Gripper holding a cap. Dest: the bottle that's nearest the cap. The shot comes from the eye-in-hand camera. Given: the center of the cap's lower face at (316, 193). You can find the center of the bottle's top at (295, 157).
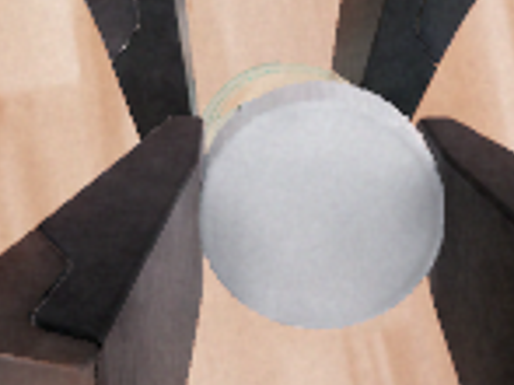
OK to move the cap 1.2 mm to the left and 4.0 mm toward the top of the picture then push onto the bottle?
Not yet. Tilt the cap's tail end 4° to the right and 22° toward the top of the picture, pivoting on its leading end. Then make that move, and guide it straight on.
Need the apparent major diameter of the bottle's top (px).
192 px
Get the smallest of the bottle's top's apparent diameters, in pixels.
184 px
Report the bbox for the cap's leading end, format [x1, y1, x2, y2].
[198, 79, 435, 300]
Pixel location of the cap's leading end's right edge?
(435, 196)
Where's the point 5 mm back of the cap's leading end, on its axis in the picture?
(319, 212)
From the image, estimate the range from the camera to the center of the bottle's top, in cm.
11.1 cm
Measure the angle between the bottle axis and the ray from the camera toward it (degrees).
7°
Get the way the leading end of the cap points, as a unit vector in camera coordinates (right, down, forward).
[0.03, -0.22, 0.98]
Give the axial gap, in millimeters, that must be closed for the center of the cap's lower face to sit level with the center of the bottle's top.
Unclear when looking along the axis: about 5 to 17 mm. A look from the side would settle it.
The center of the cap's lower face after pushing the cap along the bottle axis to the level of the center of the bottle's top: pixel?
(305, 190)
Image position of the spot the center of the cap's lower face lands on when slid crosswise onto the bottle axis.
(305, 156)
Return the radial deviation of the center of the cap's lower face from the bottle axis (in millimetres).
4.2 mm
